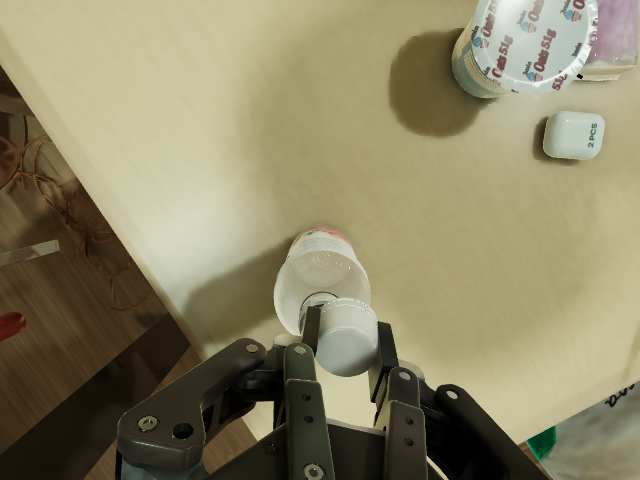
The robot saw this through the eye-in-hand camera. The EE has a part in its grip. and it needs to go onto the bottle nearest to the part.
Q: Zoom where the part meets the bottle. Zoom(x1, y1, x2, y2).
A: zoom(250, 250, 410, 410)
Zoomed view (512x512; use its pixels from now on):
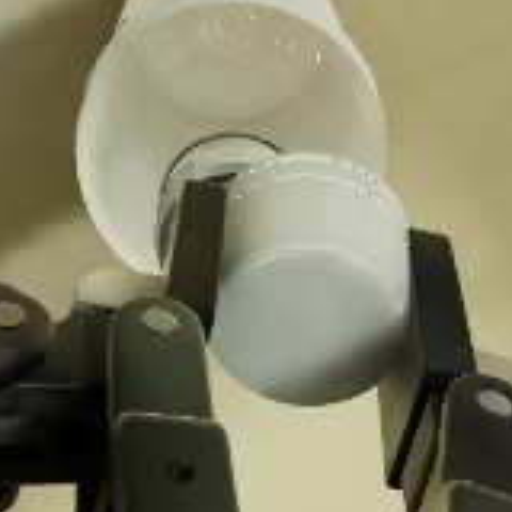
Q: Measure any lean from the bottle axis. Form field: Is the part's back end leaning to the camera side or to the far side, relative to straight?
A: The back end leans 15° to the far side.
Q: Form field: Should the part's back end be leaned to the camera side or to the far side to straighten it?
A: The back end should be leaned 15° to the camera side.
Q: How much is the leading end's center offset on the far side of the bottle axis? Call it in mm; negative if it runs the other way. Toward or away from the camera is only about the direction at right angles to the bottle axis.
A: -2.2
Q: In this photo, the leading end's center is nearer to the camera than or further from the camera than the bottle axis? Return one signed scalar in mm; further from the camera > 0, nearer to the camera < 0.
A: -2.2
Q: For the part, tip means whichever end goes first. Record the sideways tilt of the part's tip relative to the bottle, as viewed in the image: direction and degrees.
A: Right, 6°
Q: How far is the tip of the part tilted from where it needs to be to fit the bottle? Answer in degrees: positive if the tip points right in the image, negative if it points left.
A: +6°
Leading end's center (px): [308, 236]
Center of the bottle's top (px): [233, 245]
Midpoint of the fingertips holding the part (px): [301, 259]
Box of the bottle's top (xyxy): [158, 173, 308, 317]
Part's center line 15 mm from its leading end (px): [306, 295]
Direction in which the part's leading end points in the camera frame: [0.08, -0.40, 0.91]
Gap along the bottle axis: 4.9 mm
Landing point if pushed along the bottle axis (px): [306, 225]
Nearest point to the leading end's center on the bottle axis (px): [233, 256]
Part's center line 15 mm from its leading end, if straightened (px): [314, 271]
